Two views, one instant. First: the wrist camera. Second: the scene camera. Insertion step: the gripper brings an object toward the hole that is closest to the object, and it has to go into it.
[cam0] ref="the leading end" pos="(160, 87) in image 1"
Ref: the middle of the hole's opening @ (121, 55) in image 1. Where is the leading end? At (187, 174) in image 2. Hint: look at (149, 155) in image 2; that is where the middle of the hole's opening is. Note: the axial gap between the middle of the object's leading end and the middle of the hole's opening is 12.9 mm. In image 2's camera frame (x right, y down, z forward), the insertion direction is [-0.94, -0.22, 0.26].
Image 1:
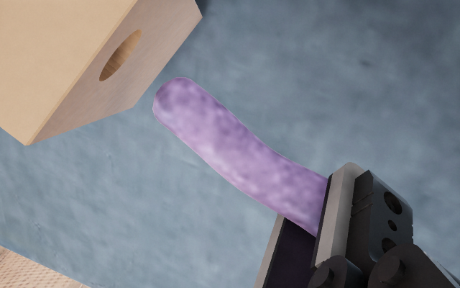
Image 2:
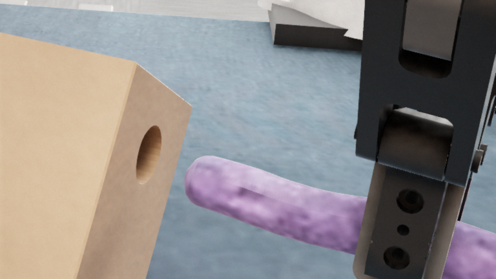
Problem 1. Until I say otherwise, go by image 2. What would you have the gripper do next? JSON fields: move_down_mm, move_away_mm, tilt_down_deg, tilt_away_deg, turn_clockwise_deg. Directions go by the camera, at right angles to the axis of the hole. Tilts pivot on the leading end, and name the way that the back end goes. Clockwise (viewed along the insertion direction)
{"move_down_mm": -2.8, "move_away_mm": 0.7, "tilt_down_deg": -4, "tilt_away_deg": 2, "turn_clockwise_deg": 0}
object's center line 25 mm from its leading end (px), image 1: (229, 144)
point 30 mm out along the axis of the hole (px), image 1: (209, 126)
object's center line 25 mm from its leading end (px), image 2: (269, 201)
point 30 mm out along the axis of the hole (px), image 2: (248, 179)
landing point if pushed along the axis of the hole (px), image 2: (145, 164)
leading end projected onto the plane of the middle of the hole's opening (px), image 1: (122, 57)
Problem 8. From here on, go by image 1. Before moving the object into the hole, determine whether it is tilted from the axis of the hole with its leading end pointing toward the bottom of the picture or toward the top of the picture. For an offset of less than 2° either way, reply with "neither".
neither
